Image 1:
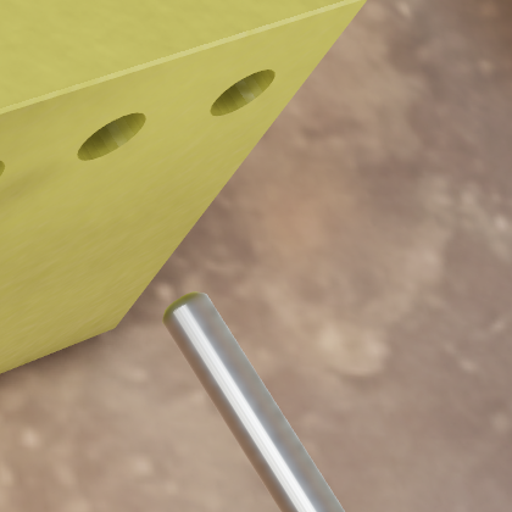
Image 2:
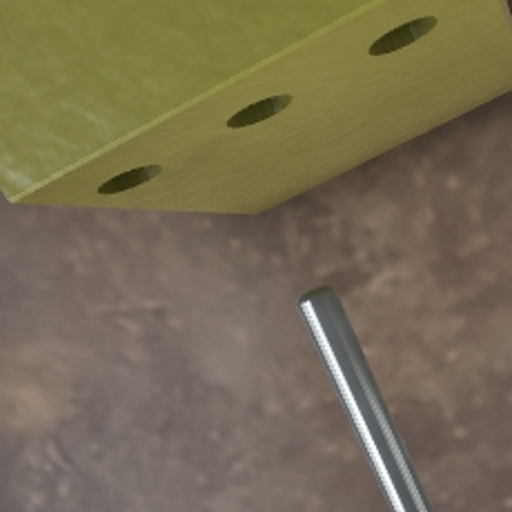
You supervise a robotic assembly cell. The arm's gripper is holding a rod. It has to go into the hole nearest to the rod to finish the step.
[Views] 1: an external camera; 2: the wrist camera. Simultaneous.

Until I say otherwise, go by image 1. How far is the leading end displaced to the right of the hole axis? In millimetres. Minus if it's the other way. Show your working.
Leading end at [180, 302], hole at [111, 136]
Gap along the axis ≈ 26.8 mm
Pushed straight in, it lands at [85, 149]
Its miss has a component of 29.2 px to the left
Scale that way ≈ 6.92 px/mm
Offset = 29.2 / 6.92 = 4.2 mm
Answer: -4.2
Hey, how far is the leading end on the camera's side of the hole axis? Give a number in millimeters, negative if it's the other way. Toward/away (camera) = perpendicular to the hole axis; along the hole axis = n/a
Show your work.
Image 1: leading end at [180, 302], hole at [111, 136]
Image 2: leading end at [312, 290], hole at [260, 111]
Let g be the gap along the axis, d the offset away from image 1's camera, and s the offset to the right in image 1
s ≈ -4.2 mm
In image 1 it looks 24.8 mm out along the axis: 0.94 g + 0.33 d = 24.8
In image 2 it looks -3.8 mm across the axis (right is positive): 0.79 d + 0.61 s = -3.8
Solving: g = 26.9 mm, d = -1.6 mm
Answer: 1.6
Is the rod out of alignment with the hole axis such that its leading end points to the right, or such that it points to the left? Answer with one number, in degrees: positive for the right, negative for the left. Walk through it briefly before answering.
Leading end at [180, 302]
30 mm back along its center line: [295, 483]
If it were straight, that would be at [294, 483]
The difference has a component of 1.2 px to the right
At about 7.34 px/mm, that's 1.2 / 7.34 = 0.2 mm
Its tail end leans asin(0.2 / 30) = 0° that way
Answer: 0
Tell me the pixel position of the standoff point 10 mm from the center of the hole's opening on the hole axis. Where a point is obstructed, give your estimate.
[146, 192]
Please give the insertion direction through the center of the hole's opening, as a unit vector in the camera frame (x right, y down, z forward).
[-0.50, -0.81, 0.31]
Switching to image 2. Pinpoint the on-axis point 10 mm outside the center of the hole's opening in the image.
[288, 177]
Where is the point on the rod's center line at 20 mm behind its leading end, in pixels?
[362, 399]
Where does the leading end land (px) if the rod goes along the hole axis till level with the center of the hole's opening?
[239, 124]
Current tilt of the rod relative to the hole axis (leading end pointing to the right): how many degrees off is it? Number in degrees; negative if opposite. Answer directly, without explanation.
-1
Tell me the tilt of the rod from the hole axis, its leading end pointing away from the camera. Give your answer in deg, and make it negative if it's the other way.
0
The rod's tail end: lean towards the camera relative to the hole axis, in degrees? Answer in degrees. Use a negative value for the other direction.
0
